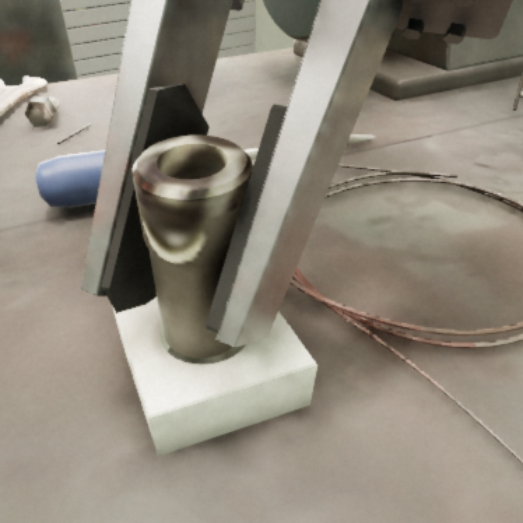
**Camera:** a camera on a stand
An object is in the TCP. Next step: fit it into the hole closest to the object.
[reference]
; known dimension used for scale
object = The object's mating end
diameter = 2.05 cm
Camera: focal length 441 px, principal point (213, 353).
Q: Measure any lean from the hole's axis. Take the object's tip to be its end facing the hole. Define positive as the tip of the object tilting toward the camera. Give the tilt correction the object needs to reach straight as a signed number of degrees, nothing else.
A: 4
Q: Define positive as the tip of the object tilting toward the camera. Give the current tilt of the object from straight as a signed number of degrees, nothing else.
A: -4
